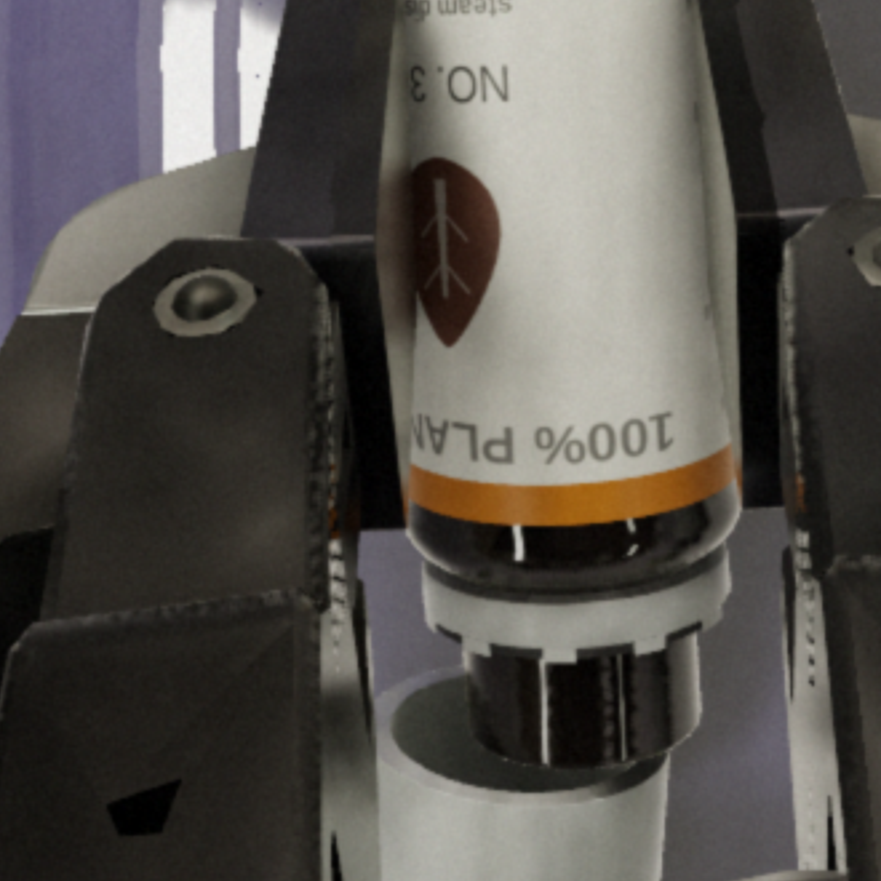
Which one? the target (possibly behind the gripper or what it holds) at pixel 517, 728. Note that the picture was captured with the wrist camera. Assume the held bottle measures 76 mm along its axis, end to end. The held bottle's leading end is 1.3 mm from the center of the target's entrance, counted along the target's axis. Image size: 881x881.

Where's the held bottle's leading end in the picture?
(584, 719)

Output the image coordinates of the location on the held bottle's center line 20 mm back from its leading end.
(568, 429)

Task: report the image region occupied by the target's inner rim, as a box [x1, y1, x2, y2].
[390, 673, 642, 792]

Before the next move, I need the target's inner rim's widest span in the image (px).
253

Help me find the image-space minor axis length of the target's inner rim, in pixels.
118

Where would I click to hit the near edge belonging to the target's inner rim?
(510, 792)

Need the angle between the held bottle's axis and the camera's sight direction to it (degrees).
67.6

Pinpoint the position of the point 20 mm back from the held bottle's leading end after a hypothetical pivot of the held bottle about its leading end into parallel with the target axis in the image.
(602, 432)

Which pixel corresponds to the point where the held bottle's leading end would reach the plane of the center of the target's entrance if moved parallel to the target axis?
(583, 738)

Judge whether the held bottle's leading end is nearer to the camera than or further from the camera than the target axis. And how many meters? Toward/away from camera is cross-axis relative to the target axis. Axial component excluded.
0.0005 m nearer

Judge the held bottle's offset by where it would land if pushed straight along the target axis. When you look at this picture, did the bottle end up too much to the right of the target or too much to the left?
right

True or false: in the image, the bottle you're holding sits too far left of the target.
False

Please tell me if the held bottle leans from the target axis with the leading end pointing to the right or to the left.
Right

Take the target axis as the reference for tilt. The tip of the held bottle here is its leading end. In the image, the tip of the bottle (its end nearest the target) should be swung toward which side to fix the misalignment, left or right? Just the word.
left

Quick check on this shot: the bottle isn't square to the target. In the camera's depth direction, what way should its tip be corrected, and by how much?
Away from the camera, 1.7°

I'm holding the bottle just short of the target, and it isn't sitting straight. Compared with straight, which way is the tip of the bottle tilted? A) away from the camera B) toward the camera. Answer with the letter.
B
